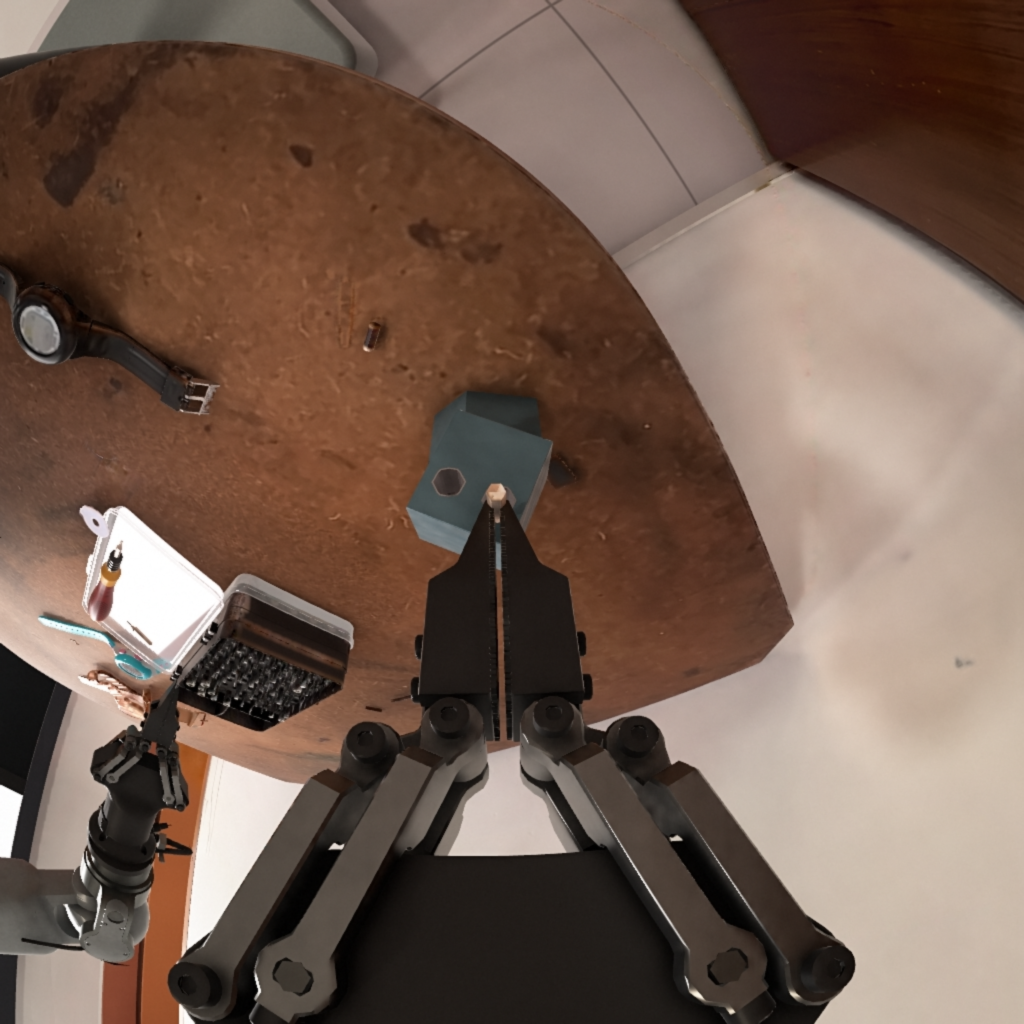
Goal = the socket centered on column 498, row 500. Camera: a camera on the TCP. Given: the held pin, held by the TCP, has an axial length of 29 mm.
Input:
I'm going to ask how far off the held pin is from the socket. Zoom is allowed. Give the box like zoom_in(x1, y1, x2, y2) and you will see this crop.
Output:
zoom_in(440, 380, 620, 560)
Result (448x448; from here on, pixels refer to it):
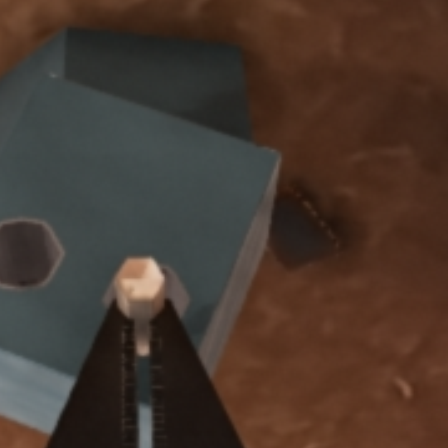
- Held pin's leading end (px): [143, 345]
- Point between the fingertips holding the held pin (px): [141, 293]
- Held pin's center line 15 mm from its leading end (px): [141, 314]
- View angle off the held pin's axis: 12°
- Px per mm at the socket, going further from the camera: 7.7
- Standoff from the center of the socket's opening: 5 mm
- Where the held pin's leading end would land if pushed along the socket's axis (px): [144, 360]
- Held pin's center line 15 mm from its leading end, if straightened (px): [141, 291]
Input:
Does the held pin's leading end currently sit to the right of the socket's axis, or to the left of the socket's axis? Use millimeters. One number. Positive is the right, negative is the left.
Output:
-1
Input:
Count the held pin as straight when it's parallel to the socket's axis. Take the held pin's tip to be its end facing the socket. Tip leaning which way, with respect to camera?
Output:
Away from the camera.
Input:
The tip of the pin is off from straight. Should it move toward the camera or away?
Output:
toward
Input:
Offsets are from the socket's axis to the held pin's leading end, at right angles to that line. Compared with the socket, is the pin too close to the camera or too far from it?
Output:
Too close
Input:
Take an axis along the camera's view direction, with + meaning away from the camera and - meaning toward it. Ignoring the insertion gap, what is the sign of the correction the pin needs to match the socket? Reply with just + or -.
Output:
+
